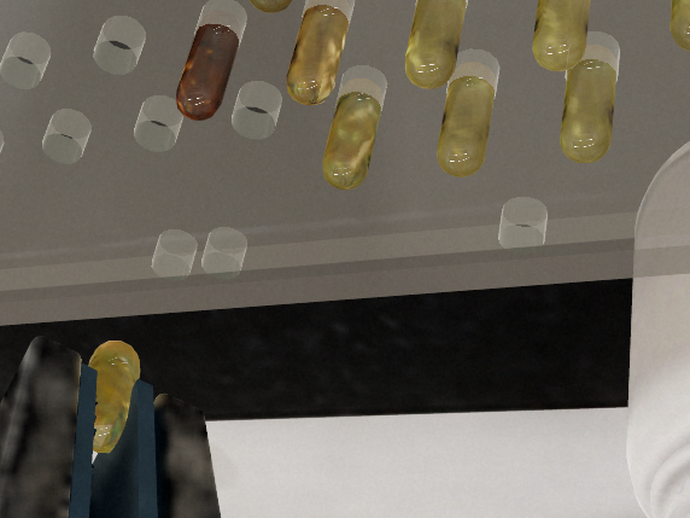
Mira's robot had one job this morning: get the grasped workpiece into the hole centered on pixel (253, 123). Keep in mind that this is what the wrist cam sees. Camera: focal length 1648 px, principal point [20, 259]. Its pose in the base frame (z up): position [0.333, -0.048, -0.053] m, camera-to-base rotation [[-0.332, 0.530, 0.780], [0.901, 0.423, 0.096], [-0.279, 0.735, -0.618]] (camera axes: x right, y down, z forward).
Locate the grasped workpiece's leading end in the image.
[117, 352]
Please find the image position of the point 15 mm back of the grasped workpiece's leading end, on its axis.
[104, 419]
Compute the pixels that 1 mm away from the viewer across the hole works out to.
5.0
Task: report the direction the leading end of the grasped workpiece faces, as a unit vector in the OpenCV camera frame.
[0.15, -0.45, 0.88]
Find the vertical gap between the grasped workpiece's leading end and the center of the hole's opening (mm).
49.4 mm
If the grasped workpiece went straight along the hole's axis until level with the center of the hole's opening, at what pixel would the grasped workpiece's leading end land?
[203, 80]
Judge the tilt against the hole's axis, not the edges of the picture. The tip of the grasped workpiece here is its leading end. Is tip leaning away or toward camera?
away
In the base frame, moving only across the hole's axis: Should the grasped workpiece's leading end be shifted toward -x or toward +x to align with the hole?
+x
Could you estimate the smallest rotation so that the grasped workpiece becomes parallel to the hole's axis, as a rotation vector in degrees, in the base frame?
[-2, 23, 0]
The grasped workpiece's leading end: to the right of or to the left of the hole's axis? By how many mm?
left, 8.4 mm
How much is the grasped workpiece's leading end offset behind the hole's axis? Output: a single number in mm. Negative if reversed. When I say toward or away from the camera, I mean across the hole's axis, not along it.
-5.4
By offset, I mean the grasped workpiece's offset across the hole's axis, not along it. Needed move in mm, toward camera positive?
-5.4 mm
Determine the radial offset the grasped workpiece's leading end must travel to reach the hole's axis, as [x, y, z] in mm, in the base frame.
[3.2, 9.5, 0.0]
